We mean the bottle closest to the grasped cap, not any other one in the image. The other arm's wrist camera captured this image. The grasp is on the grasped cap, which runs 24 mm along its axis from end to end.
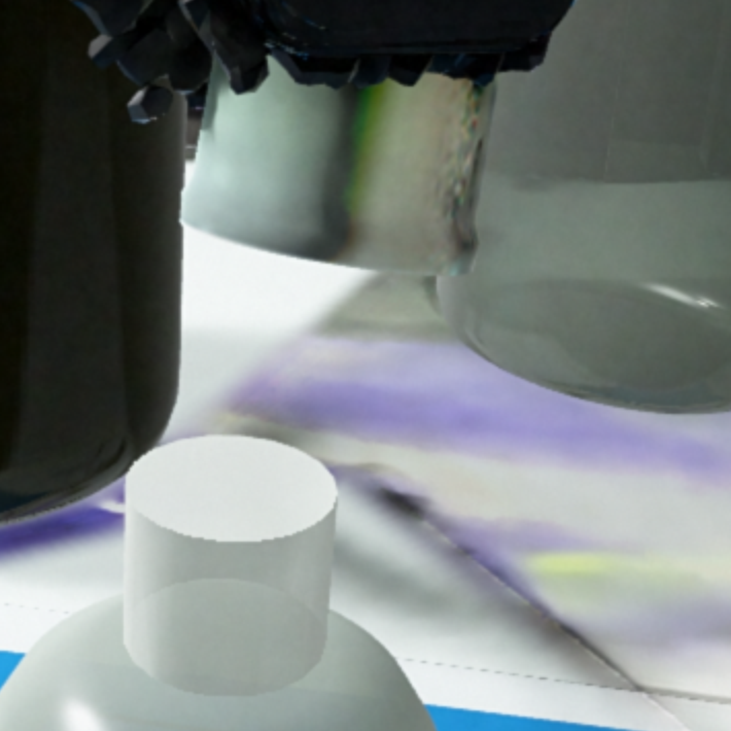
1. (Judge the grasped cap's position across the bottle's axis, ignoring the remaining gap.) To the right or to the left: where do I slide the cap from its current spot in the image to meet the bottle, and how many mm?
To the left, 4.1 mm

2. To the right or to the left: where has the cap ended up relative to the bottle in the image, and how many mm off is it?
To the right, 4.1 mm

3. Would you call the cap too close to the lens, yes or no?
No

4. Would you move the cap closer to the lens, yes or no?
Yes

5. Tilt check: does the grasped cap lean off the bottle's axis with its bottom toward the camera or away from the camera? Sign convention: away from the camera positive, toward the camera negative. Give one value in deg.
-14

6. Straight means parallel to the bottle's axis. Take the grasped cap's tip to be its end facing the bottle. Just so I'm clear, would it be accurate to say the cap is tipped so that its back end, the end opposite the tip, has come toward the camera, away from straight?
No
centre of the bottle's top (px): (231, 484)
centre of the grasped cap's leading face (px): (325, 243)
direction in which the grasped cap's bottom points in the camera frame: [-0.15, 0.97, 0.21]
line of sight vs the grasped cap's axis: 83°
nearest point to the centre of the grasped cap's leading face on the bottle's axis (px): (240, 265)
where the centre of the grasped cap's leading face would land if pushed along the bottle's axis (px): (312, 456)
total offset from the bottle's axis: 0.54 cm
